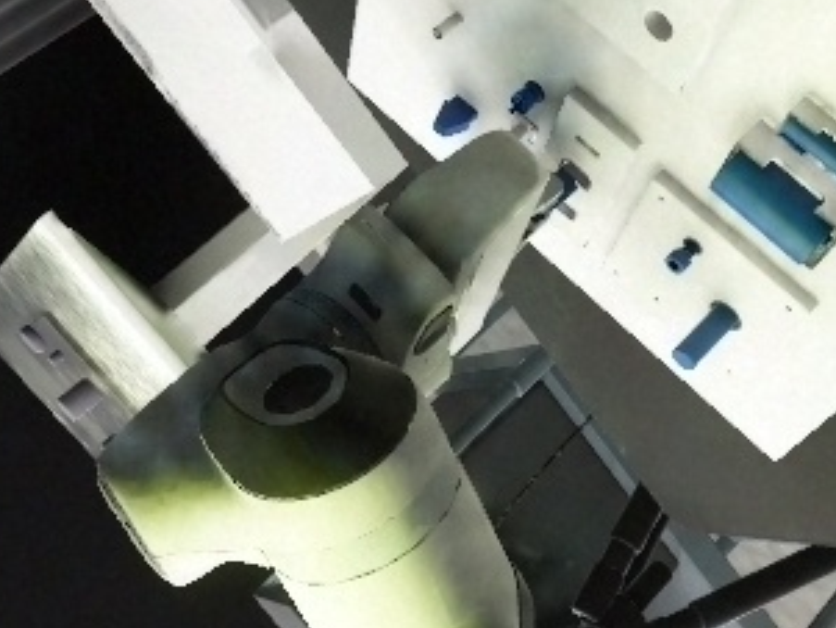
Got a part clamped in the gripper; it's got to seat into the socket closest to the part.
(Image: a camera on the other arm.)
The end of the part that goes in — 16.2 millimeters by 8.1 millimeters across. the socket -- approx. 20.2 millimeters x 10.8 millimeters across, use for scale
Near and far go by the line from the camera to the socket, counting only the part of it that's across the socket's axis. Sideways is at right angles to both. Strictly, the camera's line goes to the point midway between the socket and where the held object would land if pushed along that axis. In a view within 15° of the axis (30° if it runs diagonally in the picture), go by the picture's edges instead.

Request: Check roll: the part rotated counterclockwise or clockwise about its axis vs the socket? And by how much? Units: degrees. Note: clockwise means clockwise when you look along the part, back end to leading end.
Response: Hard to tell from this view: somewhere between 29° clockwise and 15° counterclockwise. I'd look again from closer, or from another side.
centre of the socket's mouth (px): (575, 174)
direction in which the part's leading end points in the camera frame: [0.71, -0.56, 0.42]
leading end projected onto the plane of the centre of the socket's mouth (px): (574, 174)
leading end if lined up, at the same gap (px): (569, 179)
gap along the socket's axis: 6.0 mm

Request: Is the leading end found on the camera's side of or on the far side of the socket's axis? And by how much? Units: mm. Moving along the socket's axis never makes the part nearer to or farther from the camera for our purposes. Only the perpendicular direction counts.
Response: Can't tell exactly from this view: probably between 3.0 mm to the camera's side and 10.0 mm to the far side. I'd look again from closer, or from another side.

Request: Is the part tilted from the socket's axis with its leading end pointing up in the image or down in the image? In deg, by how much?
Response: Can't tell exactly from this view: probably between 0° and 28° down. A closer look or another angle would help.

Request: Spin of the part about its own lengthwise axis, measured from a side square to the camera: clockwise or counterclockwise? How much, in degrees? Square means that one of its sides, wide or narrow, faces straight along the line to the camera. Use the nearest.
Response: Hard to tell from this view: probably between 25° clockwise and 18° counterclockwise. A closer look or another angle would help.
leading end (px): (568, 179)
